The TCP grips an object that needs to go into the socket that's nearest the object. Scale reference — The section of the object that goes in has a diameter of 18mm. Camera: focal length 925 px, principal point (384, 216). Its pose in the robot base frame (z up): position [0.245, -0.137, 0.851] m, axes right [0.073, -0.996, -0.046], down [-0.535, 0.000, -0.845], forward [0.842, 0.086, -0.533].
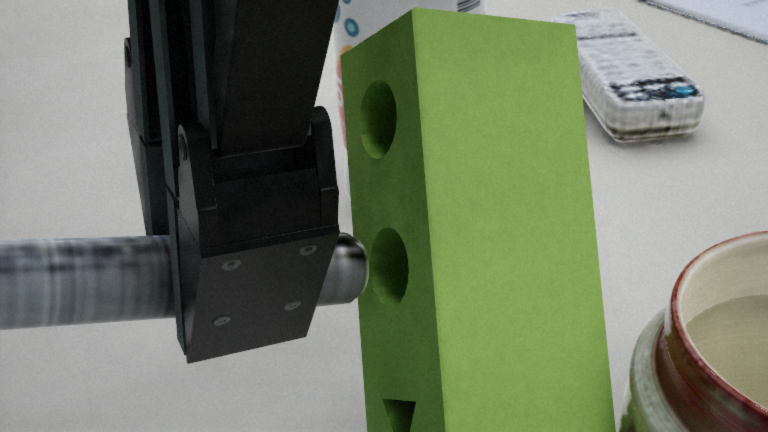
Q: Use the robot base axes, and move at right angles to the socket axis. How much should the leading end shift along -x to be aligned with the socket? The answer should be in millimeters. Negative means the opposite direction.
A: 2.3

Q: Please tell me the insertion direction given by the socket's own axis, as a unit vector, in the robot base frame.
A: [0.47, -0.83, -0.28]

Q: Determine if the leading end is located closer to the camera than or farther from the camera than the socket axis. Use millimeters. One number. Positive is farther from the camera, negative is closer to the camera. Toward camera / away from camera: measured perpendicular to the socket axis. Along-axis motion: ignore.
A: 3.1

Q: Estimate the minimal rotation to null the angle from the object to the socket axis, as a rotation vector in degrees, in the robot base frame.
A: [0, 0, -1]

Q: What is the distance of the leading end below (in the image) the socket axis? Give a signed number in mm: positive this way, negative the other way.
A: -0.3

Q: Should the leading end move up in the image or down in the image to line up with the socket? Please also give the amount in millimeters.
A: down, 0.3 mm

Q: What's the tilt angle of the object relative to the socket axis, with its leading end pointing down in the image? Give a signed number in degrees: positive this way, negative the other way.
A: 0

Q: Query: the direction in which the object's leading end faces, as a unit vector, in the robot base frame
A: [0.48, -0.83, -0.28]

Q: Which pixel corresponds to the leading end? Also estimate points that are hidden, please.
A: (355, 267)

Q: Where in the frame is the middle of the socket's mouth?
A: (388, 267)

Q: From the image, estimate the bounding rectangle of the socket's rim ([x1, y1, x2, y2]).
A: [370, 227, 408, 307]

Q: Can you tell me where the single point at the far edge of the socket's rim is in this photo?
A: (369, 268)

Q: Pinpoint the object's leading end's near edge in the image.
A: (371, 266)

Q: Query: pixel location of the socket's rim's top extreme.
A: (386, 227)

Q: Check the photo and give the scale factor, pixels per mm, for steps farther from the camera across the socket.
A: 2.0

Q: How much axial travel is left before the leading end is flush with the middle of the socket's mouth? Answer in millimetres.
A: 7.1 mm

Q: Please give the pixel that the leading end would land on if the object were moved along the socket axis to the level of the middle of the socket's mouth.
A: (382, 266)

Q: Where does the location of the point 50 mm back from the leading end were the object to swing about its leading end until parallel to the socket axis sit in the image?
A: (143, 277)

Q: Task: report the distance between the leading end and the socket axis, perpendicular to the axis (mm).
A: 3.1 mm
